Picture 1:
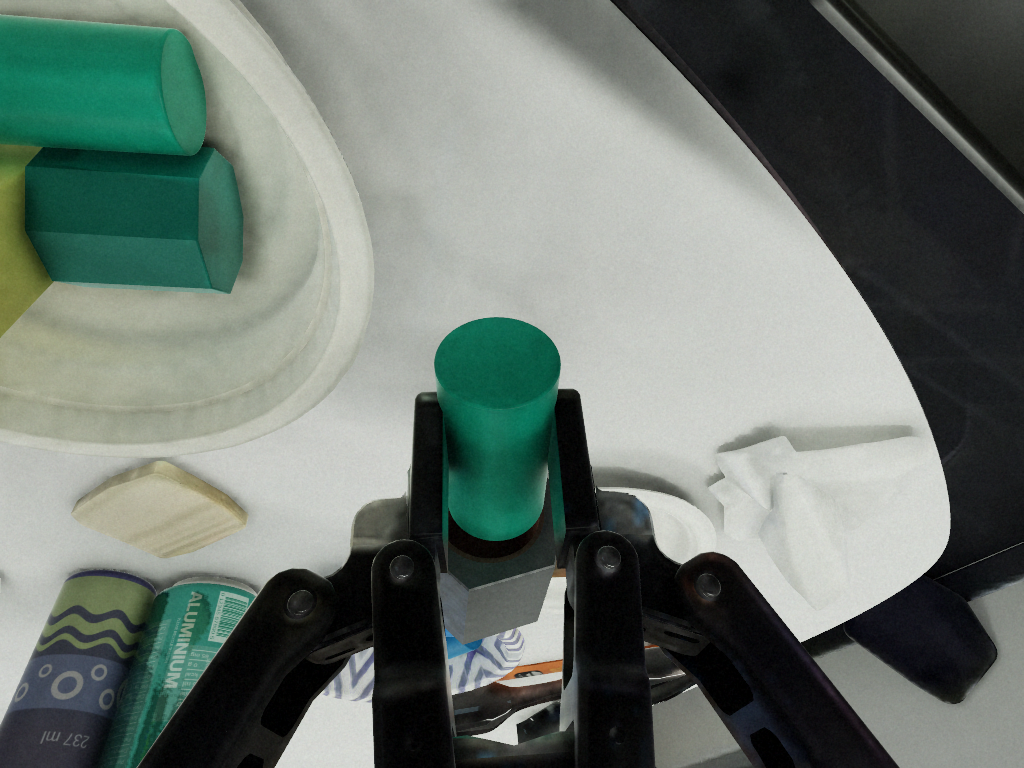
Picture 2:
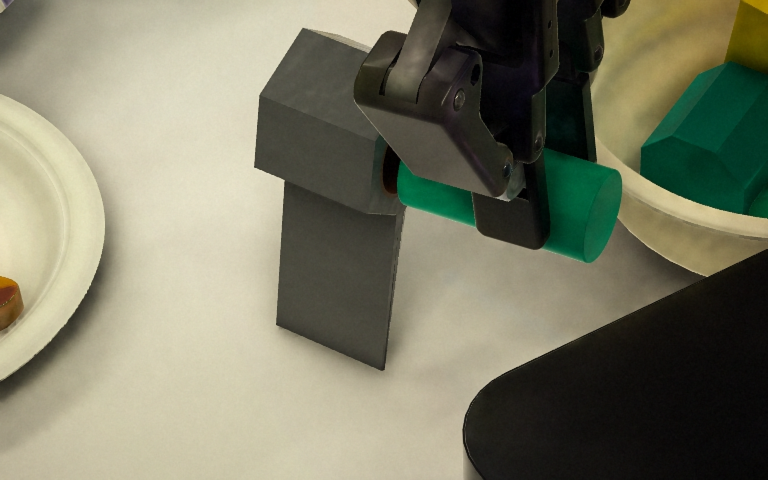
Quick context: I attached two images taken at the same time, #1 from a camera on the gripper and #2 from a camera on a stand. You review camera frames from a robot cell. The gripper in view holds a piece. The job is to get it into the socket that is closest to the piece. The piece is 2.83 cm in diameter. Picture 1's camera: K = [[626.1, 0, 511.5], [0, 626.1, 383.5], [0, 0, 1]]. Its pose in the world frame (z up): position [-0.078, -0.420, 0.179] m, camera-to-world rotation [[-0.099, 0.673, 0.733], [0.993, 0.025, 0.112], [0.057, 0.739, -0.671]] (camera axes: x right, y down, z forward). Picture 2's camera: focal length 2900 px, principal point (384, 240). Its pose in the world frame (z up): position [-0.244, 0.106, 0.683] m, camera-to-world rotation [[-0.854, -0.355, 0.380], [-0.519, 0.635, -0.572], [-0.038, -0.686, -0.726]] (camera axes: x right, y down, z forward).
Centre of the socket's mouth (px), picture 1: (488, 510)
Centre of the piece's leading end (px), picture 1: (495, 497)
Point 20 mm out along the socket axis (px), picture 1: (493, 472)
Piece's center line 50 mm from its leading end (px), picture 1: (497, 387)
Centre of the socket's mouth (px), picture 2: (409, 145)
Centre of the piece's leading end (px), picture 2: (418, 159)
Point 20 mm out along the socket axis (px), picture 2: (468, 168)
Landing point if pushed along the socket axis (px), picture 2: (406, 154)
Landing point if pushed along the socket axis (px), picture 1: (494, 504)

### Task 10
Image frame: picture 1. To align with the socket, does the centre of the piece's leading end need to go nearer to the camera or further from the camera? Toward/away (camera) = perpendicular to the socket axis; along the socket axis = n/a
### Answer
Nearer

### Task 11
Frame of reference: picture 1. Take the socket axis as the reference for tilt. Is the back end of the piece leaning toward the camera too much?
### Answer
Yes

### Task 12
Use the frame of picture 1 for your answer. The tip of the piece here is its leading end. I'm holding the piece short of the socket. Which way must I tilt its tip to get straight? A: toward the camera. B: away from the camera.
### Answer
A

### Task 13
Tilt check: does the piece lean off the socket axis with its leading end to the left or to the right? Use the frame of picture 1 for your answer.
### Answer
Right

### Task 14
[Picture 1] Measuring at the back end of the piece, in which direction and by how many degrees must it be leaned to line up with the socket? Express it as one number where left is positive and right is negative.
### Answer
-4°
